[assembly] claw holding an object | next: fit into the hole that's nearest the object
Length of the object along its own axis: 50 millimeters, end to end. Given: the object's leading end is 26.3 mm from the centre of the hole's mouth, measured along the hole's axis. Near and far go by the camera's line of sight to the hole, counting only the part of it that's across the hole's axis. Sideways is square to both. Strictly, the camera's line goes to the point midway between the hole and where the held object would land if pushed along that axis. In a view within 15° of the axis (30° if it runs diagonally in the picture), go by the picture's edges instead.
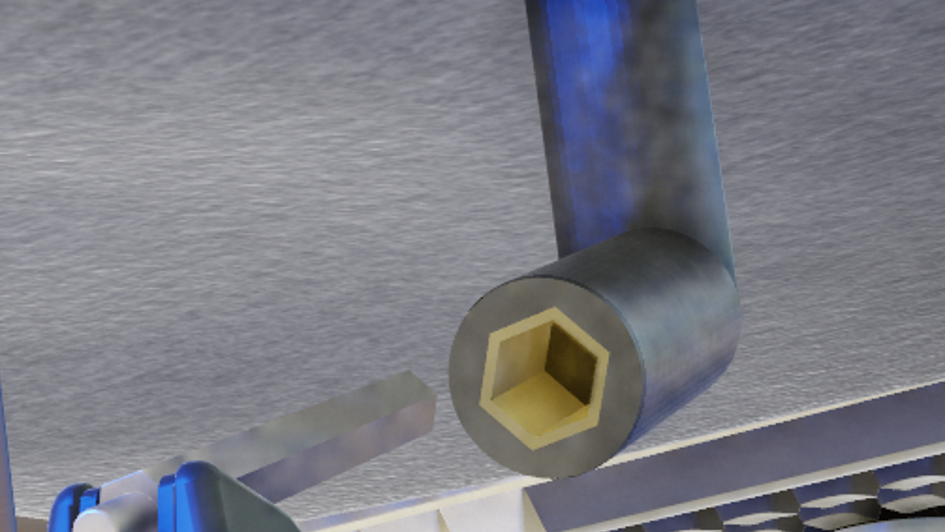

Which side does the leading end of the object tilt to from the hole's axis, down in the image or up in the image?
down
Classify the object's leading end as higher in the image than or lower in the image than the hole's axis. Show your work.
Leading end at (405, 406), hole at (543, 379)
Gap along the axis ≈ 26.3 mm
Pushed straight in, it lands at (522, 346)
Its miss has a component of 38.7 px up in the image
Scale that way ≈ 12.05 px/mm
Offset = 38.7 / 12.05 = 3.2 mm
So: higher
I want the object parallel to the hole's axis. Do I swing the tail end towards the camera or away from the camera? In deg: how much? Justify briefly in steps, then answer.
If it were straight, the object would be seen about 25° from end-on
It's seen about 21° from end-on
Its tail end leans 25 - 21 = 4° towards the camera, so its leading end points away from the camera
So: 4° away
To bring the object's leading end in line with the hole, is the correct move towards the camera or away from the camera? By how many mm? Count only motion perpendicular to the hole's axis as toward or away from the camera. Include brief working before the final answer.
Leading end at (405, 406), hole at (543, 379)
Gap along the axis ≈ 26.3 mm
Pushed straight in, it lands at (522, 346)
Its miss has a component of 2.6 px away from the camera
Scale that way ≈ 11.28 px/mm
Offset = 2.6 / 11.28 = 0.2 mm
So: 0.2 mm towards
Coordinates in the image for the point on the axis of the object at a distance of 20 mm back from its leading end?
(302, 448)
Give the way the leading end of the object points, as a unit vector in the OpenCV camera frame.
[0.36, -0.17, 0.92]
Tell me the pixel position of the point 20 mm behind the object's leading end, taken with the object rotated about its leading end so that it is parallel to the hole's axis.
(290, 464)
